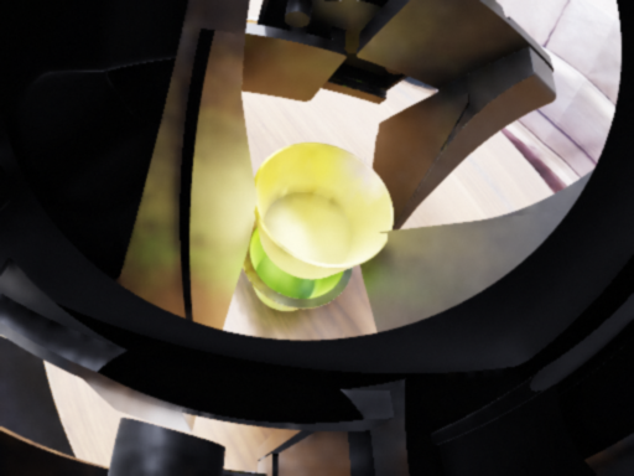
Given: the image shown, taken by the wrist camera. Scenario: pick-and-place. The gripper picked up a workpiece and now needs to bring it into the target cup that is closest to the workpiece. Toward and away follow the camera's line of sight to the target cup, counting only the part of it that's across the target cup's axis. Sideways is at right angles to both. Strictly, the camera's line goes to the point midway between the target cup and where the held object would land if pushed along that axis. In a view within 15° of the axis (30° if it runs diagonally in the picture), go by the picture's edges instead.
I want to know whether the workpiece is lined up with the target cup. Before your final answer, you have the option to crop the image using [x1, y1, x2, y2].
[200, 190, 370, 360]
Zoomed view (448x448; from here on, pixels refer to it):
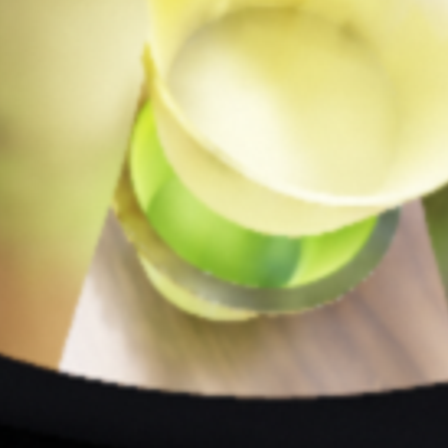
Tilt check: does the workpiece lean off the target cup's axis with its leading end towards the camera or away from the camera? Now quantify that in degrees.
7 deg away
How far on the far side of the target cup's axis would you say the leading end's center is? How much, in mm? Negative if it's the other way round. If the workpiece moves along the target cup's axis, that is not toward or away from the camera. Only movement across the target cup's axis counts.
0
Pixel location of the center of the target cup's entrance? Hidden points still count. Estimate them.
(260, 162)
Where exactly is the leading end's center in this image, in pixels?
(284, 111)
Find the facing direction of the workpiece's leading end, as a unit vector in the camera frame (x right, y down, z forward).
[-0.26, 0.42, 0.87]
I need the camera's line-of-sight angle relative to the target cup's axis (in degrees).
32
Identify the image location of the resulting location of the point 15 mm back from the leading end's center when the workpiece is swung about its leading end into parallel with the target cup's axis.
(312, 57)
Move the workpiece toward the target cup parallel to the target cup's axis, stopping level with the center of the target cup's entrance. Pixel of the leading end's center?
(259, 160)
